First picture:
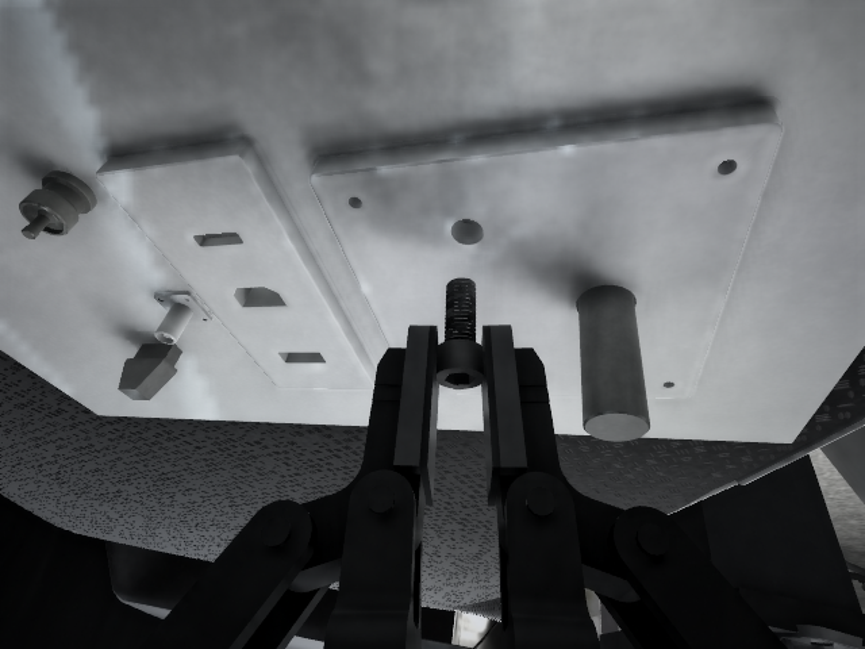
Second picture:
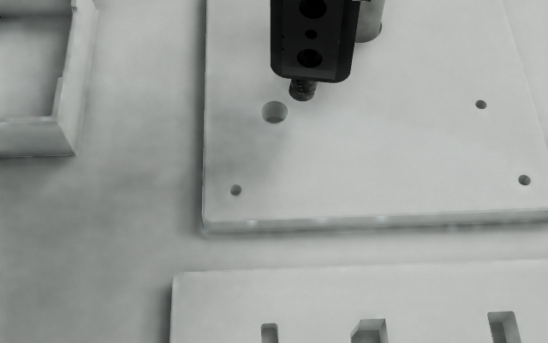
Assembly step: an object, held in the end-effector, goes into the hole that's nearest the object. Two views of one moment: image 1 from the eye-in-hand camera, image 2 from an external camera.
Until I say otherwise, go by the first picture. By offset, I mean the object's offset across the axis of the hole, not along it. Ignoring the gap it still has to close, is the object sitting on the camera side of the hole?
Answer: No
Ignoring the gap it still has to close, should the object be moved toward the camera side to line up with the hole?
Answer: Yes
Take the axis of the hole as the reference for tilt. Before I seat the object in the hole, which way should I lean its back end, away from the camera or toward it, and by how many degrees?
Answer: Toward the camera, by 7 degrees.
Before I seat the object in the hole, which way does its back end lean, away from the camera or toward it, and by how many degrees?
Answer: Away from the camera, by 7 degrees.
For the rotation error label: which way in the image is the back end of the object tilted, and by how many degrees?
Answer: Right, 7°
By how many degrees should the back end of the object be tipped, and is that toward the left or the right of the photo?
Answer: 7°, toward the left.
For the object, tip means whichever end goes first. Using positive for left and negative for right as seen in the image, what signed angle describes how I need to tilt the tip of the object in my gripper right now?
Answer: -7°
